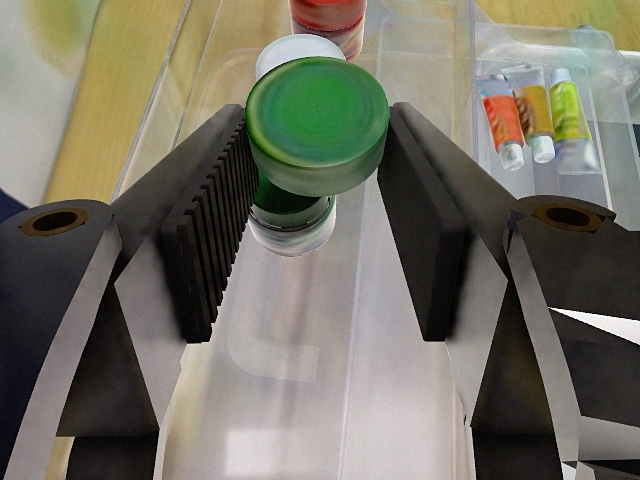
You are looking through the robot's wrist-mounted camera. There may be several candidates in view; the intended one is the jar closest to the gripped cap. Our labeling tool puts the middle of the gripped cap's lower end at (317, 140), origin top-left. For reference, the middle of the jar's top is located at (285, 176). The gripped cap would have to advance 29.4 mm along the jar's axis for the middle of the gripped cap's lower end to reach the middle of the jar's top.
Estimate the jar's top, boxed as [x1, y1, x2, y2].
[242, 141, 328, 214]
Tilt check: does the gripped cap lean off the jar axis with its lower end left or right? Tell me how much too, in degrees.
0°
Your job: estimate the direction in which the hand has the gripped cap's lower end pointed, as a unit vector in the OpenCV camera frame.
[0.02, 0.43, 0.90]
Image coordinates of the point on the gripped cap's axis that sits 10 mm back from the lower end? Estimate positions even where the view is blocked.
(316, 112)
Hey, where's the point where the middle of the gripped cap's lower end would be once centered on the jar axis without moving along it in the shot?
(274, 114)
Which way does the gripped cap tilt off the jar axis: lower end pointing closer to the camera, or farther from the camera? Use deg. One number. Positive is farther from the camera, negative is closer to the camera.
-1
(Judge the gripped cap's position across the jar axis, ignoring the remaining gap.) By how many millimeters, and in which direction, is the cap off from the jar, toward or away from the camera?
9.7 mm toward the camera
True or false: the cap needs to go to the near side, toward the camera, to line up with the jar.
False
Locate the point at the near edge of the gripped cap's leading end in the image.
(325, 197)
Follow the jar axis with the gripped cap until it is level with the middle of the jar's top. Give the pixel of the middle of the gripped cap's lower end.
(320, 198)
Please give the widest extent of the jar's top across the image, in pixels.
87 px
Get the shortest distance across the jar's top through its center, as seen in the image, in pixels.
72 px
